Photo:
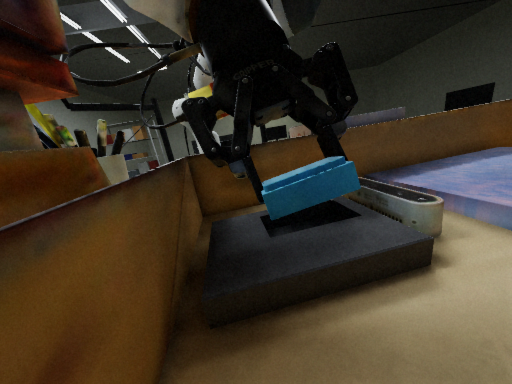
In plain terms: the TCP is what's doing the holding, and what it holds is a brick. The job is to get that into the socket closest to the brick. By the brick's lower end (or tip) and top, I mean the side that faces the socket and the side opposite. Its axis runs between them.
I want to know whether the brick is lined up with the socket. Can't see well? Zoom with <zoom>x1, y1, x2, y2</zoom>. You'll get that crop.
<zoom>210, 130, 410, 330</zoom>
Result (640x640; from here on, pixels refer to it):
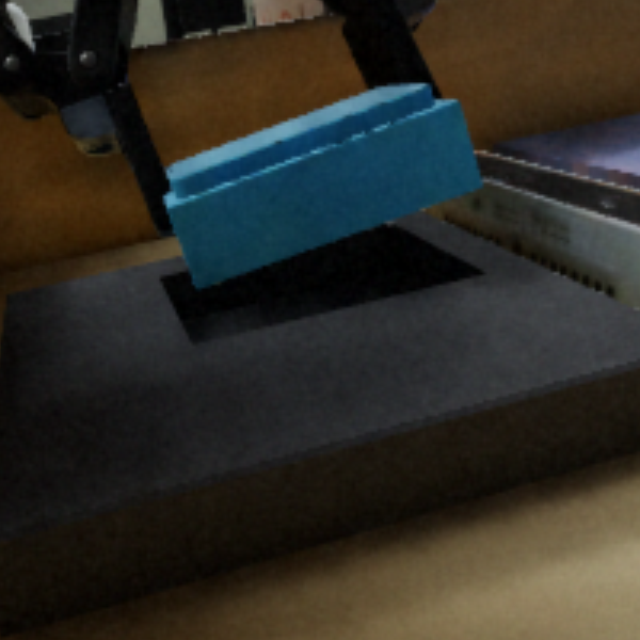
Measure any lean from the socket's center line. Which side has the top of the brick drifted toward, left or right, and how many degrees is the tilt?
Left, 12°
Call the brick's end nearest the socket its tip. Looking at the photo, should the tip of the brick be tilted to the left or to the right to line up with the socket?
To the left.
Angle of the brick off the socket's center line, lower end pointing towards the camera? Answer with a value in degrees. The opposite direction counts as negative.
4
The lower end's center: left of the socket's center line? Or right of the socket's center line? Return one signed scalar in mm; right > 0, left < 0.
3.1
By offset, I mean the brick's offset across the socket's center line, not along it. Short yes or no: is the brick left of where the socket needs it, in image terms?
No
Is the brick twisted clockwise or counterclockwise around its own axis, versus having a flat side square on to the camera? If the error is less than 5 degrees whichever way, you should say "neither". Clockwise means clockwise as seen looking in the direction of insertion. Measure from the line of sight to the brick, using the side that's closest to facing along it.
counterclockwise
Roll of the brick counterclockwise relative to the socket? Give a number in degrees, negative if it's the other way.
-8
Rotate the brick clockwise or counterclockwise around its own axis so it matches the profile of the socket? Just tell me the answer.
counterclockwise
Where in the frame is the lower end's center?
[316, 223]
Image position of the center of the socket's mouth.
[308, 275]
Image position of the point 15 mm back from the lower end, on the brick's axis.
[297, 165]
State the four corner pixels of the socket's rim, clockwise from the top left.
[158, 277], [394, 224], [487, 273], [192, 345]
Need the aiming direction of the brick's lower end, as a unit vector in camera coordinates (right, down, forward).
[0.35, 0.92, 0.16]
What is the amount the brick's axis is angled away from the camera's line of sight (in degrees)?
73
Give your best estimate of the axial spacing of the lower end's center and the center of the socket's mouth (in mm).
13.5
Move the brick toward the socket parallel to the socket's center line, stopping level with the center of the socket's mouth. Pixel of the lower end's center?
[321, 274]
